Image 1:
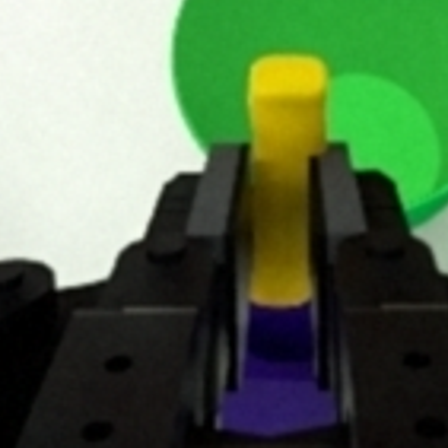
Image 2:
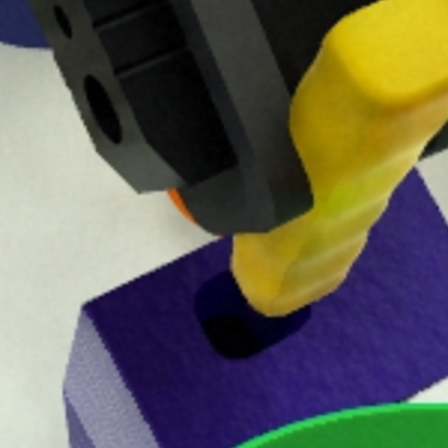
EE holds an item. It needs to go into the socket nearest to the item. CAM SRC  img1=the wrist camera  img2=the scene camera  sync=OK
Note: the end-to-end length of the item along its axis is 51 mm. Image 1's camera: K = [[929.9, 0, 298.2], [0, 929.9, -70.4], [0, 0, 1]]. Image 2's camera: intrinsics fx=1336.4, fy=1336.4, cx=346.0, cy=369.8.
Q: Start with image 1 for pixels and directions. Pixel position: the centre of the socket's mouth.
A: x=283, y=337
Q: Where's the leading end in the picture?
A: x=279, y=286
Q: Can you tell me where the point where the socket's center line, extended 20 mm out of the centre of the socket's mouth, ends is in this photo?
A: x=289, y=261
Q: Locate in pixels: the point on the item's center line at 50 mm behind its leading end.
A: x=287, y=80
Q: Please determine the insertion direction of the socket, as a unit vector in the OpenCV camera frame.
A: [-0.06, 0.89, 0.45]
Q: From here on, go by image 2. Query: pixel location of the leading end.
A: x=286, y=272
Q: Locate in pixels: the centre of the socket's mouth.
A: x=252, y=305
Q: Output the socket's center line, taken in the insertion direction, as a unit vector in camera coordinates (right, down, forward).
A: [-0.25, 0.19, 0.95]
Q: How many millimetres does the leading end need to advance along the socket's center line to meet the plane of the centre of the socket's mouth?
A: 13 mm
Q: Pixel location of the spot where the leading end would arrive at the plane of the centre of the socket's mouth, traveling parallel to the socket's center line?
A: x=263, y=301
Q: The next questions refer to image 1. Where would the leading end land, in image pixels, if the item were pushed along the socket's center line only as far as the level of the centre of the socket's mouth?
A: x=275, y=337
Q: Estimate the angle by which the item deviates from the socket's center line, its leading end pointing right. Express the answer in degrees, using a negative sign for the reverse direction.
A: +1
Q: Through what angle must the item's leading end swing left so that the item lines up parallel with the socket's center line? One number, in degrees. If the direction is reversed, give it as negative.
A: +1
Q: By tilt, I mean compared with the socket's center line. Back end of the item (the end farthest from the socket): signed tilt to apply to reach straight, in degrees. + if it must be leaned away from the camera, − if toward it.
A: 5°
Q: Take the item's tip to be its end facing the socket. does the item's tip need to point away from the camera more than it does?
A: no
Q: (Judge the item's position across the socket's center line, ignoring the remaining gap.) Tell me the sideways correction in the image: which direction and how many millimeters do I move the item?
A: Right, 2 mm
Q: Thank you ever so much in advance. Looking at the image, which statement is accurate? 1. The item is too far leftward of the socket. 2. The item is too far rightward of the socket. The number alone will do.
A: 1
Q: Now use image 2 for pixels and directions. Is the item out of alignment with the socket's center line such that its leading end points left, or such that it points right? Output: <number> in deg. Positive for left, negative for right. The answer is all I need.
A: -1
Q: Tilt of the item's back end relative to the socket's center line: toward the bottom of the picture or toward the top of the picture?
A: Up
